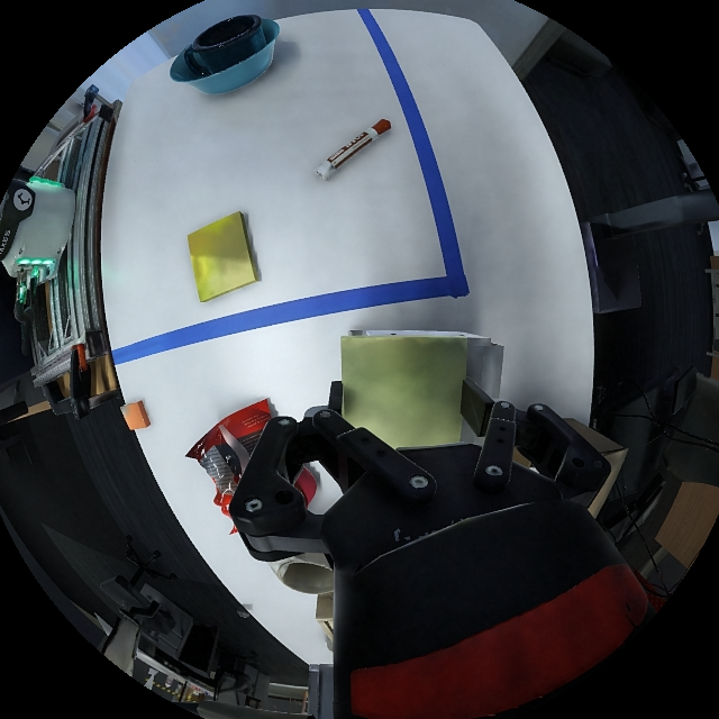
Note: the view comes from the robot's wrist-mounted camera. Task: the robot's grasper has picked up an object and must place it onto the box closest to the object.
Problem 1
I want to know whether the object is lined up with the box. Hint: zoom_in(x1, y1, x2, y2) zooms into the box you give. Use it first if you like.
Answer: zoom_in(200, 190, 590, 580)
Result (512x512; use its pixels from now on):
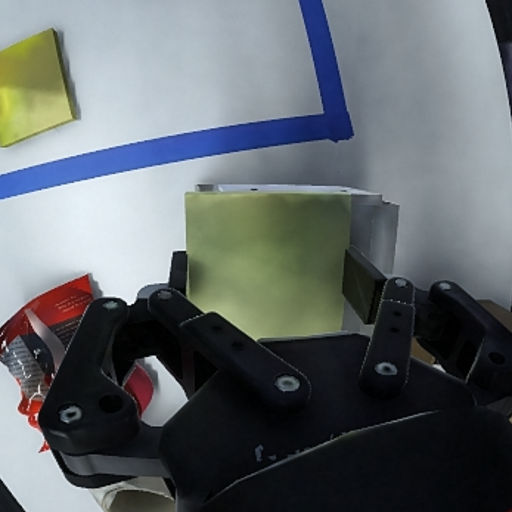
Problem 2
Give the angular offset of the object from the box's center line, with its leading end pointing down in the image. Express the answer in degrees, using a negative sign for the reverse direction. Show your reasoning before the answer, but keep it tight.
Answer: Leading end at (267, 269)
10 mm back along its center line: (271, 275)
If it were straight, that would be at (271, 275)
The difference has a component of 0.0 px up in the image
At about 2.06 px/mm, that's 0.0 / 2.06 = 0.0 mm
Its tail end leans asin(0.0 / 10) = 0° that way
Final answer: 0
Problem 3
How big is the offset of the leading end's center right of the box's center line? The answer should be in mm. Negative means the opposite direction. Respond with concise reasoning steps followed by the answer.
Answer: Leading end at (267, 269), box at (301, 306)
Gap along the axis ≈ 4.5 mm
Pushed straight on, it lands at (265, 266)
Its miss has a component of 39.0 px left
Scale that way ≈ 1.89 px/mm
Offset = 39.0 / 1.89 = 20.6 mm
Final answer: -20.6
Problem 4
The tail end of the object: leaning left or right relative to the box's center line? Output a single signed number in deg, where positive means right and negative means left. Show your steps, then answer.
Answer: Leading end at (267, 269)
10 mm back along its center line: (271, 275)
If it were straight, that would be at (271, 275)
The difference has a component of 0.3 px left
At about 2.12 px/mm, that's 0.3 / 2.12 = 0.1 mm
Its tail end leans asin(0.1 / 10) = 1° that way, so its leading end points right
Final answer: -1
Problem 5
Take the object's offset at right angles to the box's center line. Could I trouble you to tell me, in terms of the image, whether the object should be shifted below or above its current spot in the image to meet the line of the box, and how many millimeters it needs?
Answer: Below, 22.7 mm
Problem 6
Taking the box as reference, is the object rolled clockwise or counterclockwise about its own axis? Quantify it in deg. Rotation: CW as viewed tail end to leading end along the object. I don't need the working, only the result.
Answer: 1° counterclockwise
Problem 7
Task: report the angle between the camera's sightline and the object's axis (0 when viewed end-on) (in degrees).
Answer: 21
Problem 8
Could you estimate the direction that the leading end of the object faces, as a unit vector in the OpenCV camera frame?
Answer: [-0.03, -0.17, 0.98]
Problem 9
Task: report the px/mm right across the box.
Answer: 1.8
